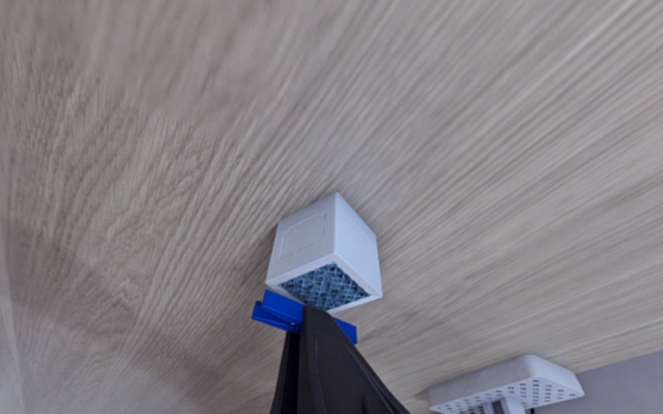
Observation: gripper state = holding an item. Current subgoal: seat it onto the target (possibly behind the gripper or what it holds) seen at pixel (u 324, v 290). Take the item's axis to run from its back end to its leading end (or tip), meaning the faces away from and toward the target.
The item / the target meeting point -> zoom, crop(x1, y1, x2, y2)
crop(160, 144, 430, 414)
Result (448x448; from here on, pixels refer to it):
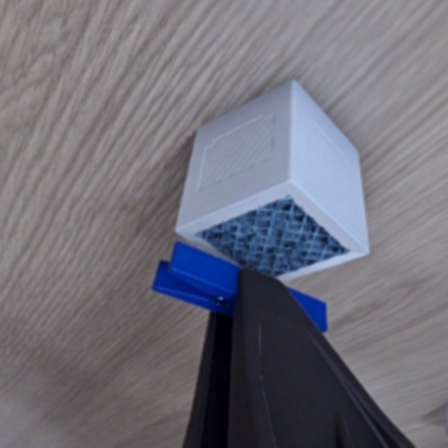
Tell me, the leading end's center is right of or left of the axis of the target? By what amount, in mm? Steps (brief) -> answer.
Leading end at [247, 280], target at [273, 242]
Gap along the axis ≈ 11.6 mm
Pushed straight on, it lands at [250, 241]
Its miss has a component of 23.1 px left
Scale that way ≈ 3.66 px/mm
Offset = 23.1 / 3.66 = 6.3 mm
Answer: Left, 6.3 mm
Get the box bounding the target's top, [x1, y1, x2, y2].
[171, 178, 372, 291]
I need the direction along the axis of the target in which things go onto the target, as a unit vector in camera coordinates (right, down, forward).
[0.03, -0.67, 0.74]
